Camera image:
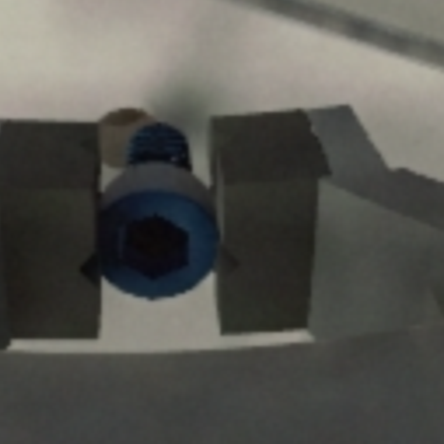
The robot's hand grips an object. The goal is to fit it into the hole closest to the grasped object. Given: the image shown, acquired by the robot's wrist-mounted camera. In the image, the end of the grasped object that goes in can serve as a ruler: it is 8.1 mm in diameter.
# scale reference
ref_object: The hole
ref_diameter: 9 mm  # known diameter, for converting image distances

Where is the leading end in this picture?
(158, 150)

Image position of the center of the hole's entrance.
(127, 139)

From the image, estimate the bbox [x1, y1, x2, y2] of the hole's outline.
[92, 108, 161, 168]

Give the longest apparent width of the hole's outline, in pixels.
70 px

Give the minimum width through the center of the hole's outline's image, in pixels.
60 px

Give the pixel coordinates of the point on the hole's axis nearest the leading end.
(129, 150)

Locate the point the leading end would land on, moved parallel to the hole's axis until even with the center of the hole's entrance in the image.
(155, 138)

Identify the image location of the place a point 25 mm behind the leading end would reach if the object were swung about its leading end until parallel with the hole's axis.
(187, 252)

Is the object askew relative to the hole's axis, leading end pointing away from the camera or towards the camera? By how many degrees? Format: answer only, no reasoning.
Away, 7°

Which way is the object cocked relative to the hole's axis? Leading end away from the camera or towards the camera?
Away

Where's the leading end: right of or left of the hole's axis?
Right

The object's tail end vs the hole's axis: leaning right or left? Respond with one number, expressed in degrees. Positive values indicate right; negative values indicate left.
-6

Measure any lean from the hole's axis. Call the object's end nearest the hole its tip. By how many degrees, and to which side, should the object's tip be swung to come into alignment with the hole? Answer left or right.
6 degrees, left
